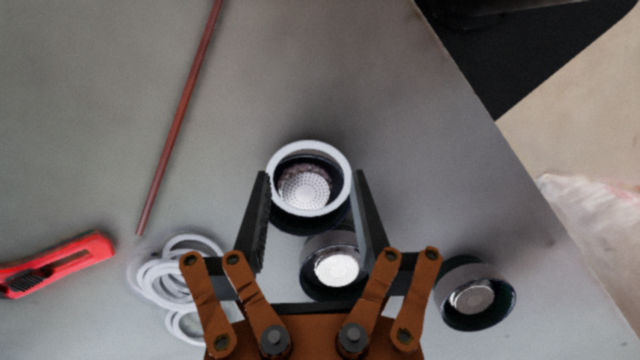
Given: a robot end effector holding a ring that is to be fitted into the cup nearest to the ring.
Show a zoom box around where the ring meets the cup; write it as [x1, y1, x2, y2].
[190, 70, 420, 300]
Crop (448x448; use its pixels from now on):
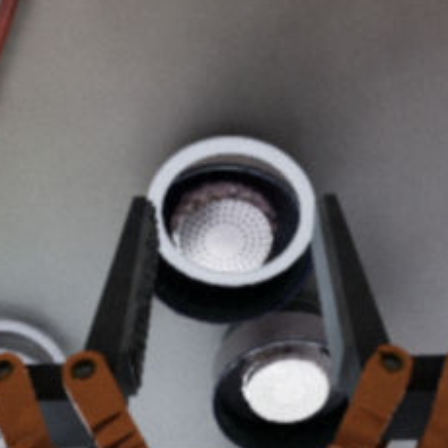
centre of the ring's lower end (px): [231, 214]
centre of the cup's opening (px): [224, 250]
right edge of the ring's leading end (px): [315, 214]
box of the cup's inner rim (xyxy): [136, 167, 311, 321]
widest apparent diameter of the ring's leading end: 169 px
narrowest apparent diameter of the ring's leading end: 146 px
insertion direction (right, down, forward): [-0.04, -0.43, 0.90]
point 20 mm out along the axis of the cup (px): [224, 278]
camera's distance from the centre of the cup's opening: 21.1 cm
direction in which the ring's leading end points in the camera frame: [-0.02, -0.50, 0.87]
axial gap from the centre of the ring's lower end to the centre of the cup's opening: 5 mm
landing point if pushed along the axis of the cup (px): [231, 208]
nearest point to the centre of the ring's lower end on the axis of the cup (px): [224, 256]
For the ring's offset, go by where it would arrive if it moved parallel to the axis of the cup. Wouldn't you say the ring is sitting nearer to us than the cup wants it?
Yes
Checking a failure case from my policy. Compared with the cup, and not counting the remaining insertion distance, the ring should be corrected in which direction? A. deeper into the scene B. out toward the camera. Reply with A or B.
A
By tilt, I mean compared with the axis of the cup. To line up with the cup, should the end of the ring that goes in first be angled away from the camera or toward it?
away
